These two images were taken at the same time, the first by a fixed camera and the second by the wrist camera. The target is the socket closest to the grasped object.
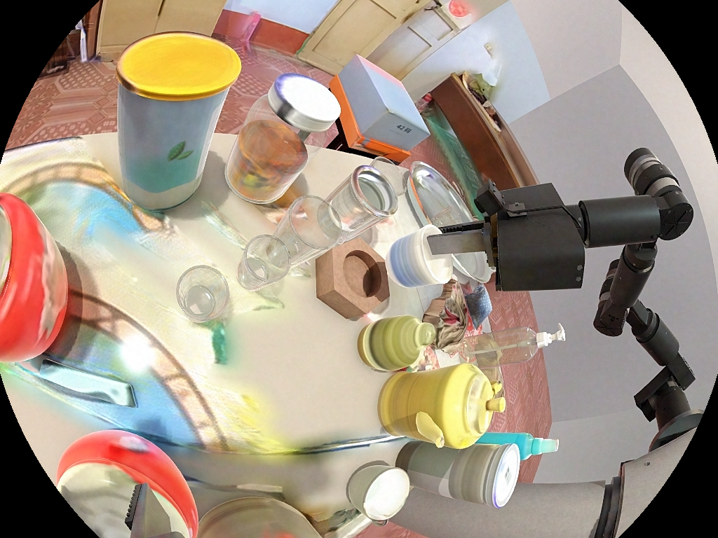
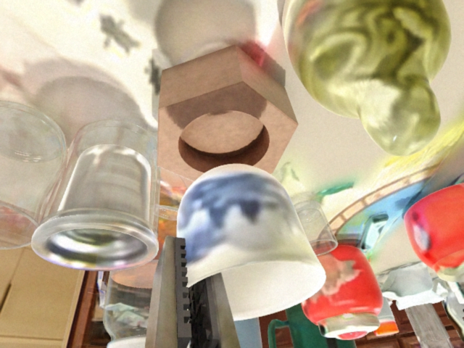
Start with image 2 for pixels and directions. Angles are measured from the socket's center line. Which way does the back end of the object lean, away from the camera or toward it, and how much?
Toward the camera, 5 degrees.

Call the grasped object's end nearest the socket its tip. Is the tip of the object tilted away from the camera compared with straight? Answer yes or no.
yes

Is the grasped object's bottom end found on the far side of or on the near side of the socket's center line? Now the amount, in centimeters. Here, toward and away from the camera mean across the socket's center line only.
near side, 1.32 cm
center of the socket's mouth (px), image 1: x=363, y=273
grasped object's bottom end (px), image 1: x=396, y=266
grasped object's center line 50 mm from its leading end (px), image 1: x=432, y=255
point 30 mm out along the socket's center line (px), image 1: x=379, y=265
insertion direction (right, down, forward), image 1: [-0.62, 0.31, 0.72]
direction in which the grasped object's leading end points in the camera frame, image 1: [-0.67, 0.23, 0.70]
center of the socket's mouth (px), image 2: x=224, y=146
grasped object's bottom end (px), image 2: x=230, y=189
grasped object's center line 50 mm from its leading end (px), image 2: x=247, y=278
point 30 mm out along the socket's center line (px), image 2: x=228, y=181
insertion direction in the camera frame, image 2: [-0.10, -0.78, 0.62]
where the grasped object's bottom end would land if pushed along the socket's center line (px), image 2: x=223, y=132
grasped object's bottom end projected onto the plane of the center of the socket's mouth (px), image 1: x=371, y=277

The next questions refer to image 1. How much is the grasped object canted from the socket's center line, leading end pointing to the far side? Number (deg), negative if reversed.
-1
